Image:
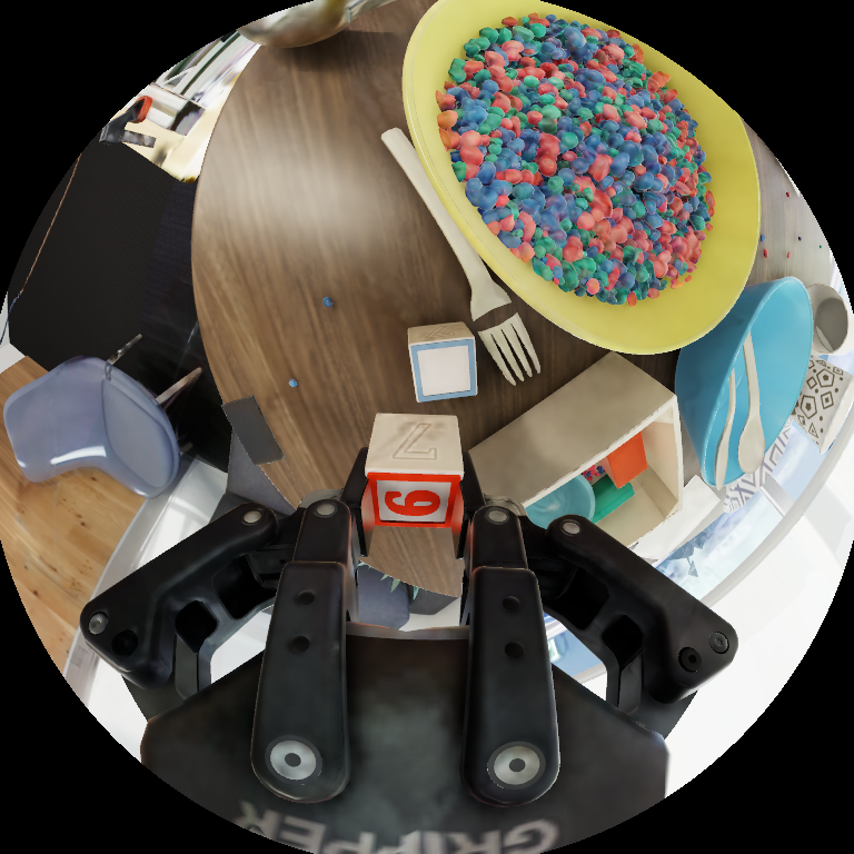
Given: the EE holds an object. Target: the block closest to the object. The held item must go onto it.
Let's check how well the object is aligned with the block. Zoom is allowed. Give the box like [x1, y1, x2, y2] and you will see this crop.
[300, 240, 600, 540]
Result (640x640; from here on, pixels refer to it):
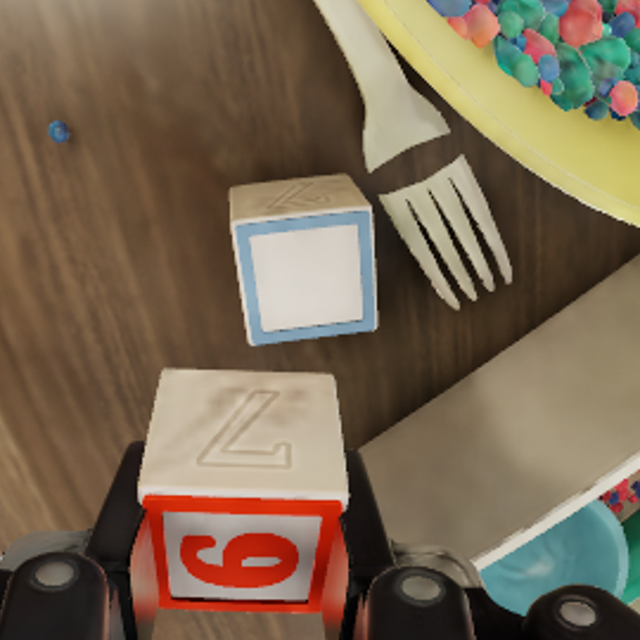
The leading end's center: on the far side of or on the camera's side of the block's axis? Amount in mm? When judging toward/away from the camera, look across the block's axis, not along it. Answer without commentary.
far side, 15.4 mm
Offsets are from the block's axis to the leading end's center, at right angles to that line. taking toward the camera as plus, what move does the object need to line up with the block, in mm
+15.4 mm
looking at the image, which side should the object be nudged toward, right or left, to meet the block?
right
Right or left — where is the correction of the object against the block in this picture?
Right
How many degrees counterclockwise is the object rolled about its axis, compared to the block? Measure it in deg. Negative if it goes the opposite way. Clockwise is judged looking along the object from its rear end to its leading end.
-9
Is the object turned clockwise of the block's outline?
Yes.
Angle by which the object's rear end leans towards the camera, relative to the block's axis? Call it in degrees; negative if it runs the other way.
-5
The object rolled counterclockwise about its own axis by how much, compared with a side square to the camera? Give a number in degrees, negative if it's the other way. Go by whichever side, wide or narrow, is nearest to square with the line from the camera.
0
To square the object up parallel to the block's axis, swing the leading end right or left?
left
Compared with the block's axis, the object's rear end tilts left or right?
left
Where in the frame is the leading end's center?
(245, 433)
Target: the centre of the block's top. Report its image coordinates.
(309, 280)
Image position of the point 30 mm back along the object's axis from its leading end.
(241, 562)
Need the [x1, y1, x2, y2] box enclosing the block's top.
[234, 209, 376, 347]
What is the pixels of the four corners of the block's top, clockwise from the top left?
(234, 226), (370, 209), (376, 330), (251, 347)
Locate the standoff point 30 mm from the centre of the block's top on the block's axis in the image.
(331, 346)
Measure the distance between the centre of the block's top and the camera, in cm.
14.0 cm
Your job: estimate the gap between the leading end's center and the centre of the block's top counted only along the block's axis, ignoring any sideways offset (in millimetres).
29.6 mm
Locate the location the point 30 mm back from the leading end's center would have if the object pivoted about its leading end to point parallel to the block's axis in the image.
(254, 549)
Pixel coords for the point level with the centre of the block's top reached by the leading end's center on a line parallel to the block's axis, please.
(239, 356)
